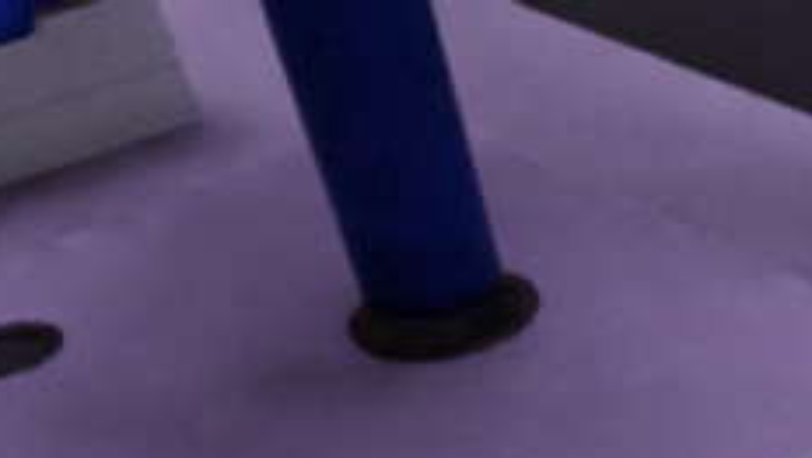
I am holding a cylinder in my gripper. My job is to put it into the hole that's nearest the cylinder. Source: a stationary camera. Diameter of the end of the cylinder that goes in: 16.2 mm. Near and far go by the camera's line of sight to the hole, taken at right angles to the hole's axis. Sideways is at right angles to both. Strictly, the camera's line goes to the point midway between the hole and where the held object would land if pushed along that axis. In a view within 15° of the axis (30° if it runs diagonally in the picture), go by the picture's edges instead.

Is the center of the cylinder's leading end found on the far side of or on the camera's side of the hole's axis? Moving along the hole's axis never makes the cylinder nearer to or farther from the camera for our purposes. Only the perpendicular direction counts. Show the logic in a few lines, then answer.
Bottom at [435, 291], hole at [445, 312]
Gap along the axis ≈ 2.0 mm
Pushed straight in, it lands at [440, 306]
Its miss has a component of 6.5 px away from the camera
Scale that way ≈ 4.04 px/mm
Offset = 6.5 / 4.04 = 1.6 mm
Answer: far side
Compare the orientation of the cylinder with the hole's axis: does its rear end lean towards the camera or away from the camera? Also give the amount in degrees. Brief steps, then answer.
If it were straight, the cylinder would be seen about 64° from end-on
It's seen about 64° from end-on
Its rear end leans 64 - 64 = 0°
Answer: 0°
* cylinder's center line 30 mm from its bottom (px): [354, 25]
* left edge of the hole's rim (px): [369, 328]
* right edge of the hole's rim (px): [519, 297]
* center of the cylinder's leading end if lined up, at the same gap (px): [440, 297]
